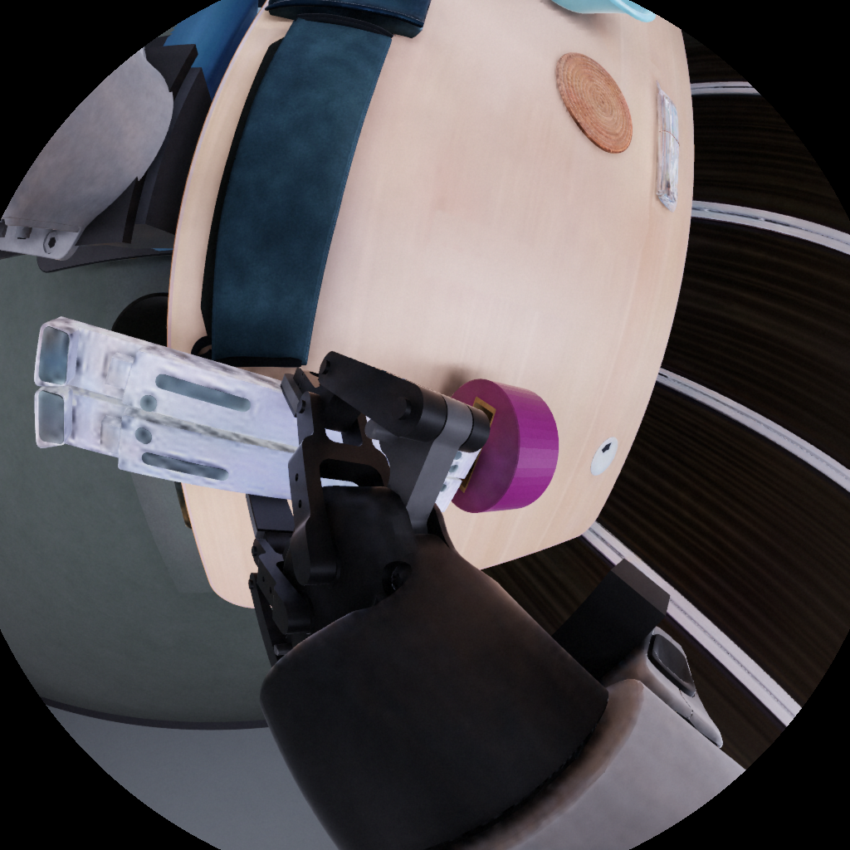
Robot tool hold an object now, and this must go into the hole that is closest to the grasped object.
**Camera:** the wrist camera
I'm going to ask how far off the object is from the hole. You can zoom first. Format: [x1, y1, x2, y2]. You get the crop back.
[70, 140, 530, 600]
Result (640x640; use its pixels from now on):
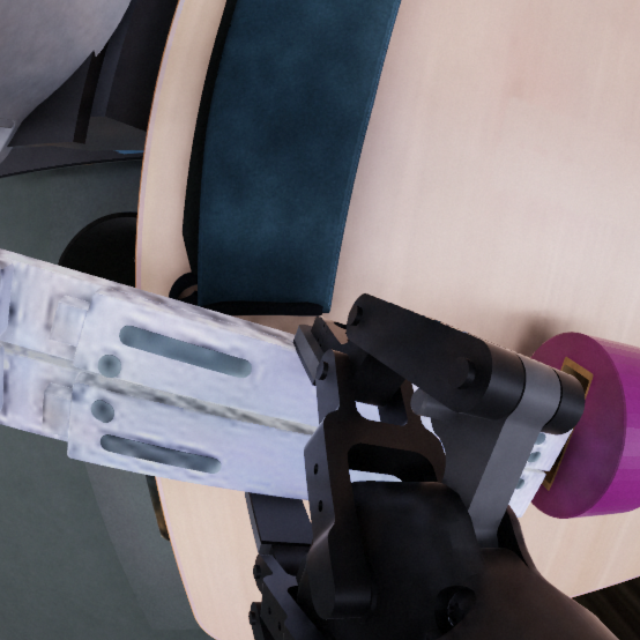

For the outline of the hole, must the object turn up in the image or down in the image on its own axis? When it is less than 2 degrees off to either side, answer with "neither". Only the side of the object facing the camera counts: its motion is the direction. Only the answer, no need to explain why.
neither

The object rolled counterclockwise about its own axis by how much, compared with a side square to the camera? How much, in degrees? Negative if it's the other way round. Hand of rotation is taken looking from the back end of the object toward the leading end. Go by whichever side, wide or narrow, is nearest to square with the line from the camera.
-27

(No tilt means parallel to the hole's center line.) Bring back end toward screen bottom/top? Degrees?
Toward screen bottom, 7°

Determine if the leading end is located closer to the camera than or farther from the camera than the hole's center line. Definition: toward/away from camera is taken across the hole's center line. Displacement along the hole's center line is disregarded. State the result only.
farther

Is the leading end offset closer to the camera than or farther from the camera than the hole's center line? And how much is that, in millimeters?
2.9 mm farther

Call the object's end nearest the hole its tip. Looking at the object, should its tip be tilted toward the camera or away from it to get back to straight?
toward

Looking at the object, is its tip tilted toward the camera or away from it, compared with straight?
away

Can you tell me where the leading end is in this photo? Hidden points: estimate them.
(537, 465)

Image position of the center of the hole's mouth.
(557, 424)

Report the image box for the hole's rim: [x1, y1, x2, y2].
[529, 363, 590, 484]

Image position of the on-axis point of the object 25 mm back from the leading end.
(505, 460)

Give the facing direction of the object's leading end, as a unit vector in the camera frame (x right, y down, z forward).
[0.72, 0.21, 0.66]

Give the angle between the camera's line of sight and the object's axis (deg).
42

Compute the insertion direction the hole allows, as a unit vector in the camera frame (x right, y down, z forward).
[0.86, 0.09, 0.49]

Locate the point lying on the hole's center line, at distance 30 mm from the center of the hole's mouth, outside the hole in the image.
(513, 421)

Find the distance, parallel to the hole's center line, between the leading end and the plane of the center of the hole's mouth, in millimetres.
11.0 mm

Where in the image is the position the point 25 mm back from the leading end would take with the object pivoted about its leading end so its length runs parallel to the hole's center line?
(499, 464)

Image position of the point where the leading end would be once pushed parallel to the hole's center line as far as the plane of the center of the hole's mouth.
(553, 465)
